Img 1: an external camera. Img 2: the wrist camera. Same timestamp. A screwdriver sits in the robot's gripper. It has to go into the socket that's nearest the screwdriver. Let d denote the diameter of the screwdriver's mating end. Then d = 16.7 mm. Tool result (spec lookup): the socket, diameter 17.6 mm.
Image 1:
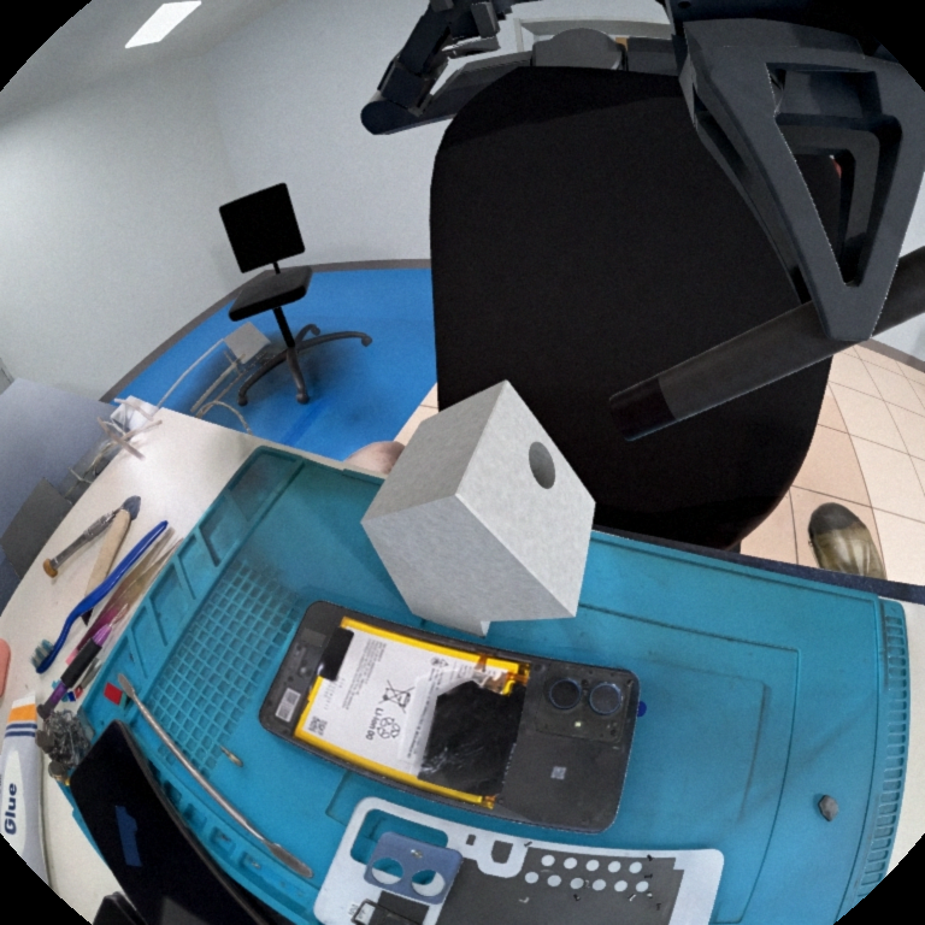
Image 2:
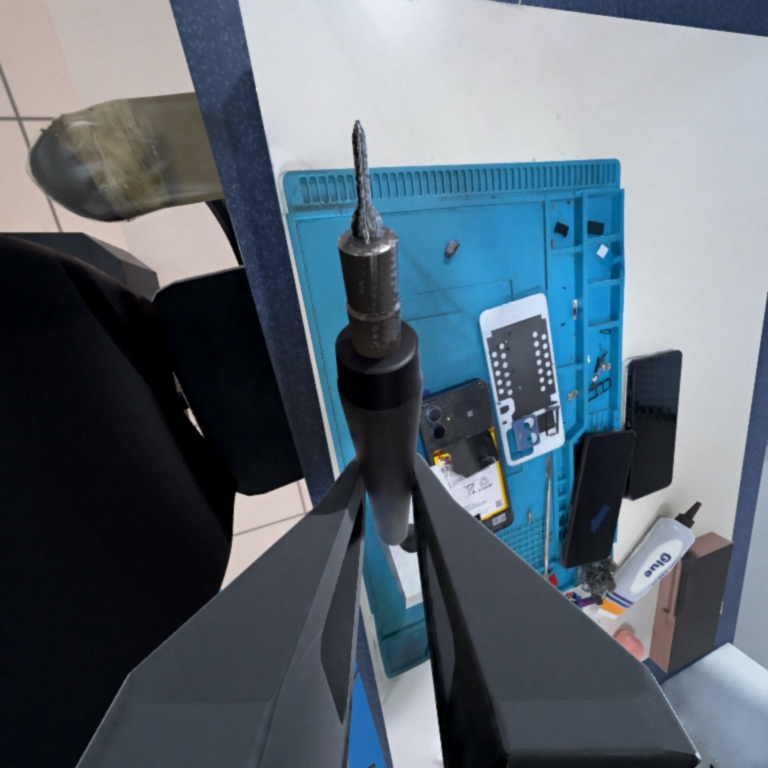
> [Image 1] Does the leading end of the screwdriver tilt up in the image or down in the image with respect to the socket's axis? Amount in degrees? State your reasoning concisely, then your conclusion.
Leading end at [620, 419]
50 mm back along its center line: [753, 359]
If it were straight, that would be at [757, 371]
The difference has a component of 11.9 px up in the image
At about 3.29 px/mm, that's 11.9 / 3.29 = 3.6 mm
Its rear end leans asin(3.6 / 50) = 4° that way, so its leading end points down in the image
=> 4° down
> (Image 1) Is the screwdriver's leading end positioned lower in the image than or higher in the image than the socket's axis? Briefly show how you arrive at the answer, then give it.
Leading end at [620, 419], socket at [542, 465]
Gap along the axis ≈ 29.9 mm
Pushed straight in, it lands at [547, 443]
Its miss has a component of 18.5 px up in the image
Scale that way ≈ 2.74 px/mm
Offset = 18.5 / 2.74 = 6.8 mm
=> higher
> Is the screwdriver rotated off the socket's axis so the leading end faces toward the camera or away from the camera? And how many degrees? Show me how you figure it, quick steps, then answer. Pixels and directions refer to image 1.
If it were straight, the screwdriver would be seen about 74° from end-on
It's seen about 72° from end-on
Its rear end leans 74 - 72 = 2° toward the camera, so its leading end points away from the camera
=> 2° away
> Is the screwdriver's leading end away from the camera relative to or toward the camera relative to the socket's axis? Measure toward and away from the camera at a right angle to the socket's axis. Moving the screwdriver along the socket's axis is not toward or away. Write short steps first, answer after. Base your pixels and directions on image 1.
Image 1: leading end at [620, 419], socket at [542, 465]
Image 2: leading end at [393, 529], socket at [411, 537]
Let g be the gap along the axis, d the offset away from image 1's camera, and s the offset downward in image 1
s ≈ -6.8 mm
In image 1 it looks 30.5 mm out along the axis: 0.88 g + 0.48 d + 0.01 s = 30.5
In image 2 it looks -10.2 mm across the axis (right is positive): -0.98 d + 0.19 s = -10.2
Solving: g = 29.8 mm, d = 9.1 mm
=> away
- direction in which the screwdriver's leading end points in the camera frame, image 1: [-0.68, 0.32, 0.66]
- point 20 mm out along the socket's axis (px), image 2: [411, 527]
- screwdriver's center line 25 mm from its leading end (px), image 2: [392, 518]
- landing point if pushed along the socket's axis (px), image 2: [394, 544]
